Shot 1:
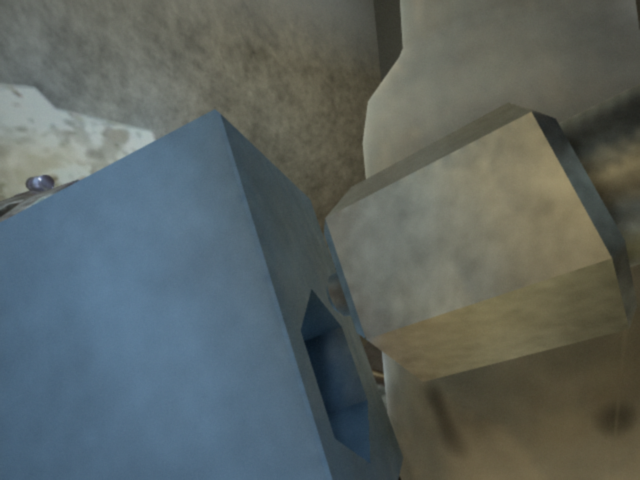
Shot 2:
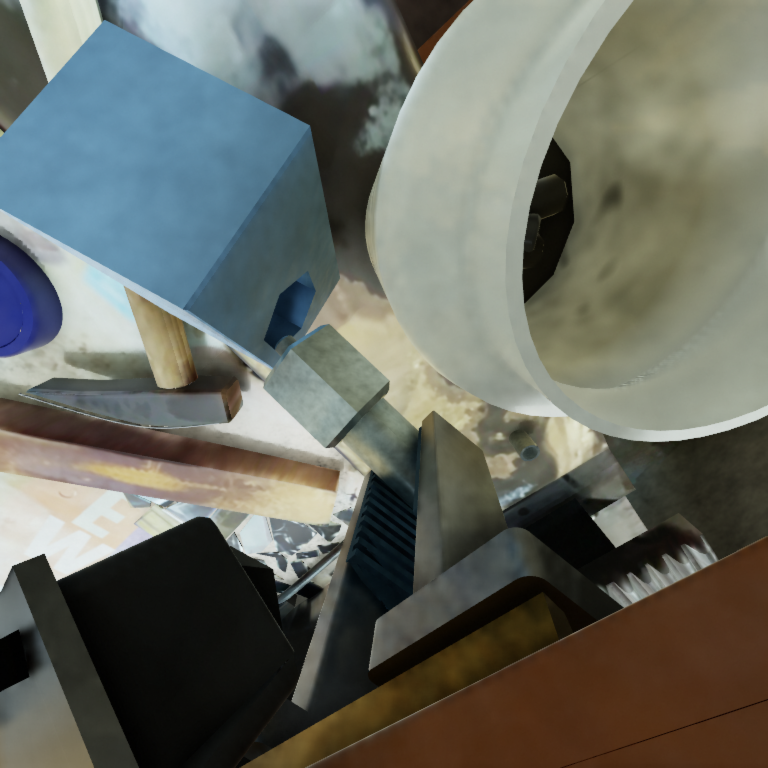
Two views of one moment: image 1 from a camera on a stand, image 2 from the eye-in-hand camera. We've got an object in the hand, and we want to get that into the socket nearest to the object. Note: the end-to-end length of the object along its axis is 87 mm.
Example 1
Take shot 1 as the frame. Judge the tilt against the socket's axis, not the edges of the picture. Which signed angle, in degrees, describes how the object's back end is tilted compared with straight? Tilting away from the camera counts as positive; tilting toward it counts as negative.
-15°
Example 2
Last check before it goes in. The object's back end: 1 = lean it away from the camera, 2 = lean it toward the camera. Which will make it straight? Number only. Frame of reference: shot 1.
1
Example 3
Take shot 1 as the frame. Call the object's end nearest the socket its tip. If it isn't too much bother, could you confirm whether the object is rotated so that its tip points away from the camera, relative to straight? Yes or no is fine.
Yes
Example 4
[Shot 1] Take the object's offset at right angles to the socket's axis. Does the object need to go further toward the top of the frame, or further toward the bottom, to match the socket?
Further toward the bottom
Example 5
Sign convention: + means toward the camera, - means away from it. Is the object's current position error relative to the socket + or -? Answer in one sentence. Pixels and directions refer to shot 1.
The error is +.
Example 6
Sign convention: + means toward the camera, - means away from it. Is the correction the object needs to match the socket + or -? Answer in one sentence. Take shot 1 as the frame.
The correction is -.
